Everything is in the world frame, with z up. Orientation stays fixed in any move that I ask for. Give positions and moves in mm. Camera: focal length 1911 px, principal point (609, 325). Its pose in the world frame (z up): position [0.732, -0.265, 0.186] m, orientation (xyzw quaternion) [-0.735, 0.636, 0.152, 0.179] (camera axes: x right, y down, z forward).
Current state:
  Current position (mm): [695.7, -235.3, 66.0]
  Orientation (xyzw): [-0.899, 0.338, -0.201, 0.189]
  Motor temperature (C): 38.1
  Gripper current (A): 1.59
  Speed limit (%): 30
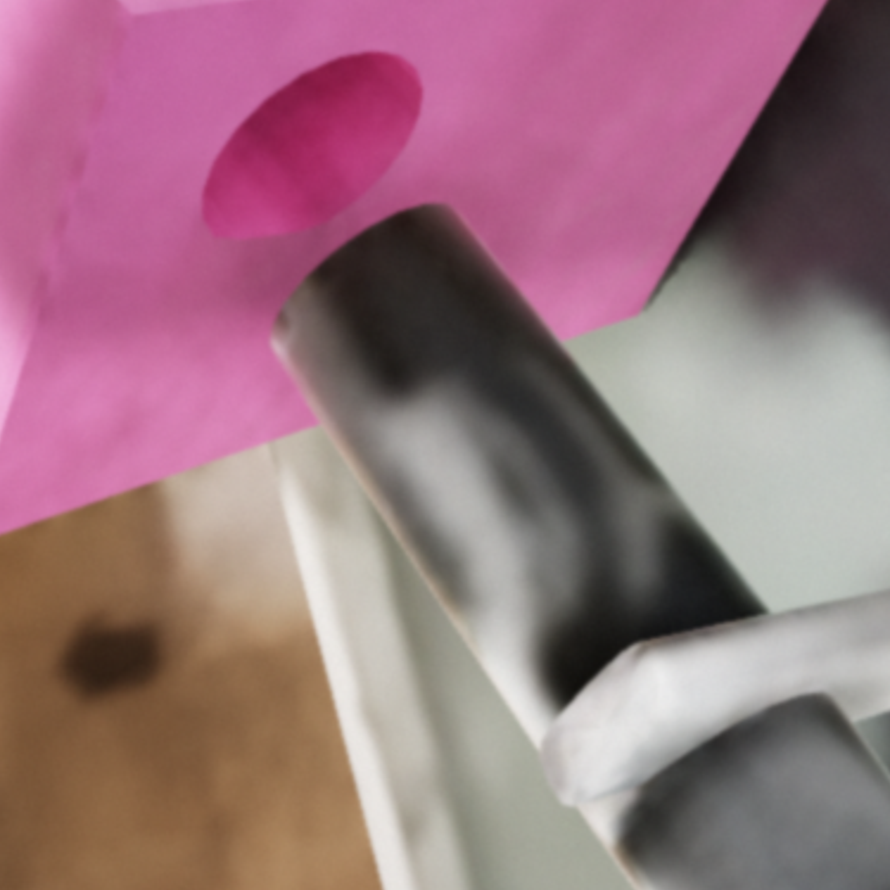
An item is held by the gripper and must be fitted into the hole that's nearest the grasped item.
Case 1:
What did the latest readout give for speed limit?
30%
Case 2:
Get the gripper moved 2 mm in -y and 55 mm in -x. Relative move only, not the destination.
[-55.0, -2.0, 0.0]
